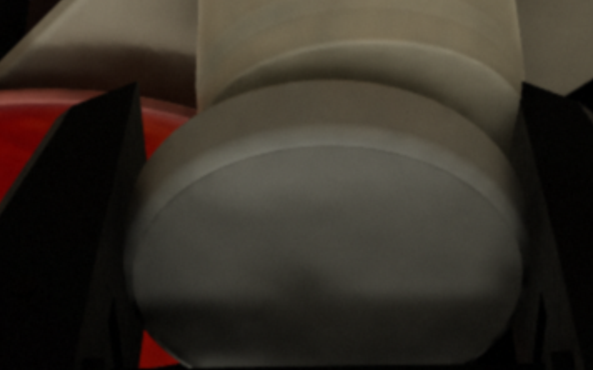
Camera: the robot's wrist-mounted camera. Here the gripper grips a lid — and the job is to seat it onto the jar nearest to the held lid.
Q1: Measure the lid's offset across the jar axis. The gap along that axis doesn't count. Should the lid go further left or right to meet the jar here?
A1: right
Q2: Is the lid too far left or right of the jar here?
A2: left
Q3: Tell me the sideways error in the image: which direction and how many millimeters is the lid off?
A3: Left, 4 mm
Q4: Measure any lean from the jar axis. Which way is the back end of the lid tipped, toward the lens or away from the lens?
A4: Toward the lens
